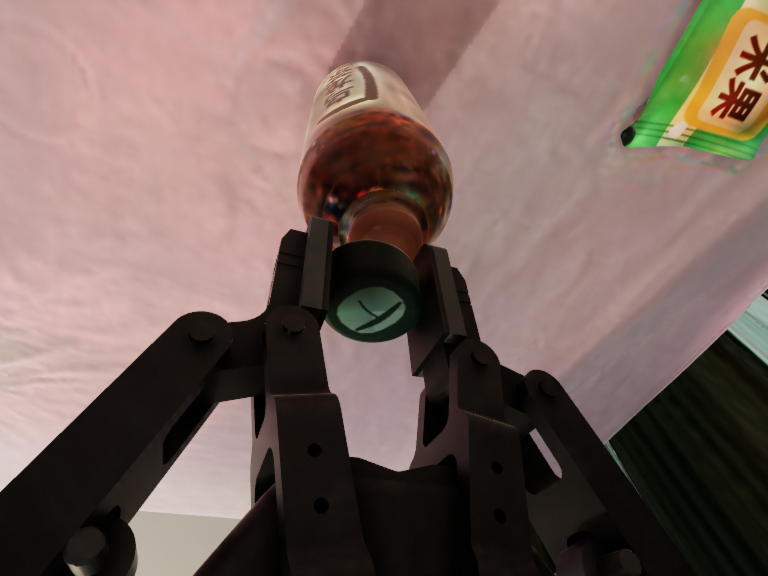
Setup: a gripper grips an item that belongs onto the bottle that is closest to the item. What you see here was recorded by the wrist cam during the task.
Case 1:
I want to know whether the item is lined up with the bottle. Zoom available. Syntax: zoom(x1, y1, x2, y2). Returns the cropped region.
zoom(280, 140, 470, 330)
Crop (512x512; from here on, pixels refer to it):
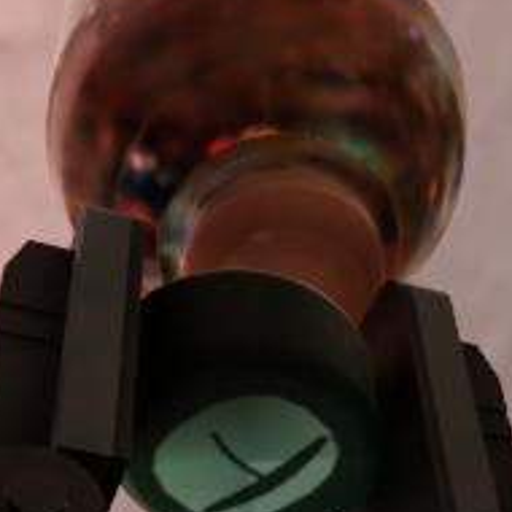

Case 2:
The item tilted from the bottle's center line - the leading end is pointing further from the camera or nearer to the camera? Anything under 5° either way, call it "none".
Nearer

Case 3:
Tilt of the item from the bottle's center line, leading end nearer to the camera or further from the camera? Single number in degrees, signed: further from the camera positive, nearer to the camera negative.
-7

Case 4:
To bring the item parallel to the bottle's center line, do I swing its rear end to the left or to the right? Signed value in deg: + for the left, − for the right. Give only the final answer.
-3

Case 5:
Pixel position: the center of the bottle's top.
(289, 304)

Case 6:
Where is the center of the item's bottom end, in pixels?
(239, 365)

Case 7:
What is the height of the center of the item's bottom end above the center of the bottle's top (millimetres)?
12.2 mm

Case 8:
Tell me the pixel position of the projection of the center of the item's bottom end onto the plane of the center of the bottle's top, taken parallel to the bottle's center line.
(231, 311)
